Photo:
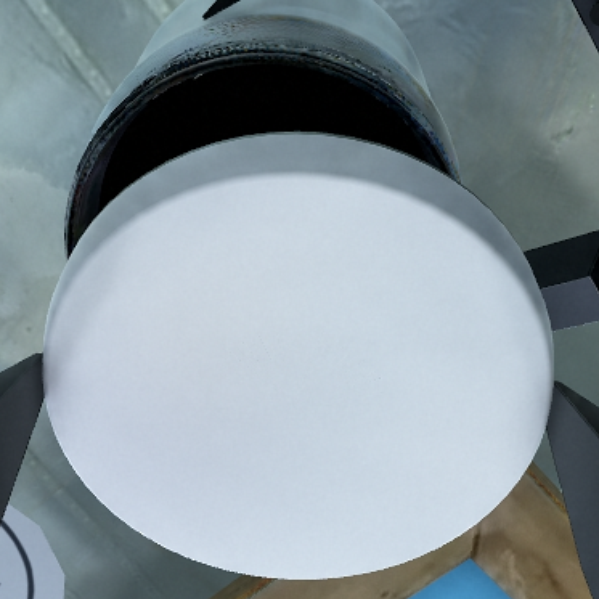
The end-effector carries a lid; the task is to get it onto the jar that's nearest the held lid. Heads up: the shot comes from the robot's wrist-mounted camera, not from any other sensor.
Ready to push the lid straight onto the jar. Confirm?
Not yet. Tilt the lid's tail end 9° towards the camera, pivoting on its leading end. Move the lid 7 mm left and 4 mm towards the camera. Then slide it straight on.
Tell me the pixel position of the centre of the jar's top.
(264, 259)
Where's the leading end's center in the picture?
(295, 360)
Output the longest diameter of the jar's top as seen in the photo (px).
402
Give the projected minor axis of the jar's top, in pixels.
376
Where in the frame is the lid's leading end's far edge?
(283, 538)
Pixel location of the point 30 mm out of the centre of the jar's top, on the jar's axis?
(258, 317)
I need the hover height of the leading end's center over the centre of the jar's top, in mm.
39
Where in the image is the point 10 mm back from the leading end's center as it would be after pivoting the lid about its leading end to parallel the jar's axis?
(295, 387)
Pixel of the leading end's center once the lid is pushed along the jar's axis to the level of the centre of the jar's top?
(297, 279)
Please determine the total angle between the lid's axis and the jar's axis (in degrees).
9
